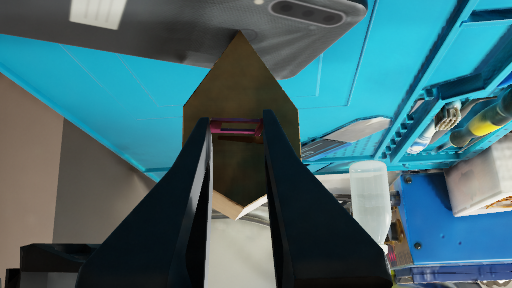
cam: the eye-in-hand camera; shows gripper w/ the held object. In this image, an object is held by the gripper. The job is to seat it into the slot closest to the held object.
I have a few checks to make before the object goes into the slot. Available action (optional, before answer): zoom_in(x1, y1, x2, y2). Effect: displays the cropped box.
zoom_in(150, 60, 280, 190)
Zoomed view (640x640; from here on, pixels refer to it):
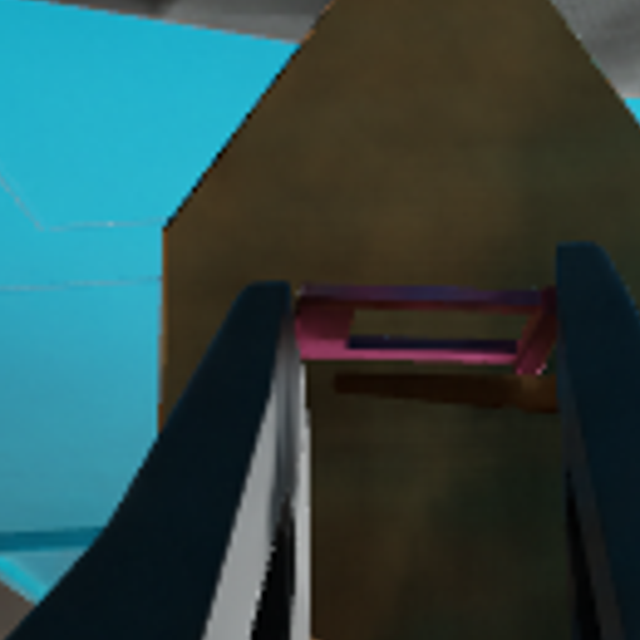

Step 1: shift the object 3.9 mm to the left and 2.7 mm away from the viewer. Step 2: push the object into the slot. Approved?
No. That move goes the wrong way. Move the object 3.9 mm to the right and 2.7 mm away from the viewer. Then slide it straight in.
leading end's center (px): [414, 361]
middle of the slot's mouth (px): [456, 393]
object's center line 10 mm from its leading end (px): [431, 313]
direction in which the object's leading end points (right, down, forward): [-0.17, 0.31, 0.94]
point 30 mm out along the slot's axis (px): [514, 254]
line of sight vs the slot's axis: 20°
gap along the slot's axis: 11.1 mm
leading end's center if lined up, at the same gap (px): [475, 347]
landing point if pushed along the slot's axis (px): [398, 406]
